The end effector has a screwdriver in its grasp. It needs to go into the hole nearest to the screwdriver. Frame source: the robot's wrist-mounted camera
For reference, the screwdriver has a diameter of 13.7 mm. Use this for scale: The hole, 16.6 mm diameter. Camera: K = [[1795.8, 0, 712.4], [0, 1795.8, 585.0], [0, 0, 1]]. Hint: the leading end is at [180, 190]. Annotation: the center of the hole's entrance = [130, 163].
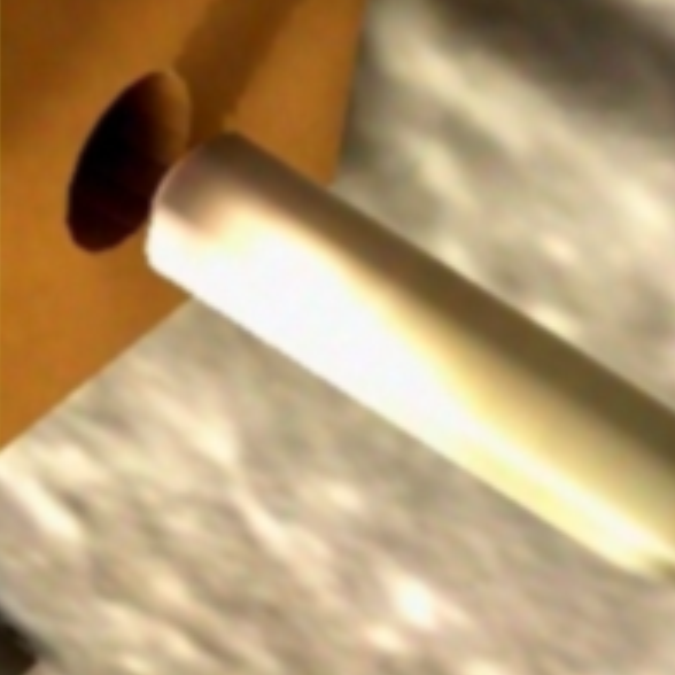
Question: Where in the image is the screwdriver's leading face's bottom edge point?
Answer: [143, 251]
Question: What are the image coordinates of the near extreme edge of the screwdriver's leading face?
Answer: [151, 174]
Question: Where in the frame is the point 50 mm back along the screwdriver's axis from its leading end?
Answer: [664, 499]
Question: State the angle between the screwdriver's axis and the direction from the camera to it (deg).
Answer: 66 deg
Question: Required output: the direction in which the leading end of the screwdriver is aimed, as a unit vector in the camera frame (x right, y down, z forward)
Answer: [-0.84, -0.54, 0.07]
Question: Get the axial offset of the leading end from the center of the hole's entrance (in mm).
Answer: 3 mm
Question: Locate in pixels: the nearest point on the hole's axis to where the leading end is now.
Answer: [161, 180]
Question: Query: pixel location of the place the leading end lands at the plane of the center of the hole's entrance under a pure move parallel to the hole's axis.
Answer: [150, 174]
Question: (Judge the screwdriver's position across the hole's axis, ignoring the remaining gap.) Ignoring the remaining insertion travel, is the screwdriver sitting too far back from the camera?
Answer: Yes.
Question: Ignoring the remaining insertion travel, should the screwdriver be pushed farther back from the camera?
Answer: No.
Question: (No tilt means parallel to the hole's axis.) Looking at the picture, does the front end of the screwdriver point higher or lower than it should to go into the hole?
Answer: higher
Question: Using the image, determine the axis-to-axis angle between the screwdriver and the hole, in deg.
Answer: 4 deg
